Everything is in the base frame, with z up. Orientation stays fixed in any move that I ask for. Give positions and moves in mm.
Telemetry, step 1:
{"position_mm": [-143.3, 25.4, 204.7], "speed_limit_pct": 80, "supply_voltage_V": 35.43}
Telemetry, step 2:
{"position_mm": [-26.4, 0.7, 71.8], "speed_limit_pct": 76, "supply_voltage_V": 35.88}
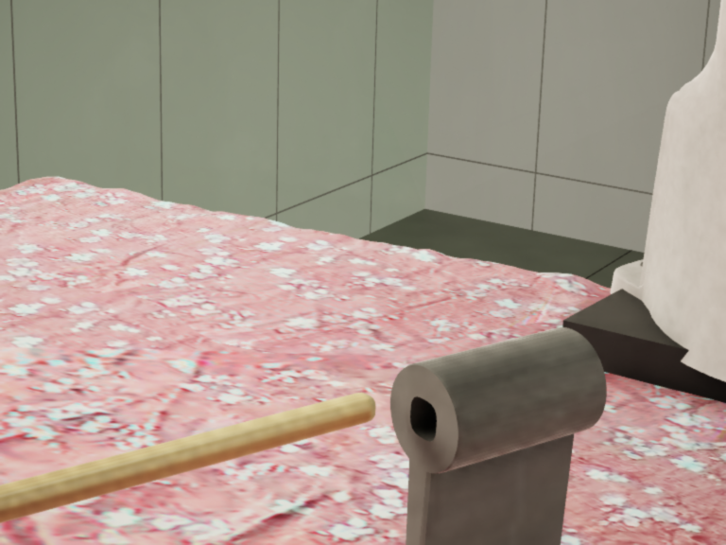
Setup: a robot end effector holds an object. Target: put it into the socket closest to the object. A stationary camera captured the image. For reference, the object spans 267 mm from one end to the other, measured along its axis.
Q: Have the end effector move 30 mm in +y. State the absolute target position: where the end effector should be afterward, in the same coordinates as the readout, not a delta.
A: [-26.4, 30.7, 71.8]
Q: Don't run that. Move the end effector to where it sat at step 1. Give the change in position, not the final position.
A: [-116.9, 24.7, 132.9]
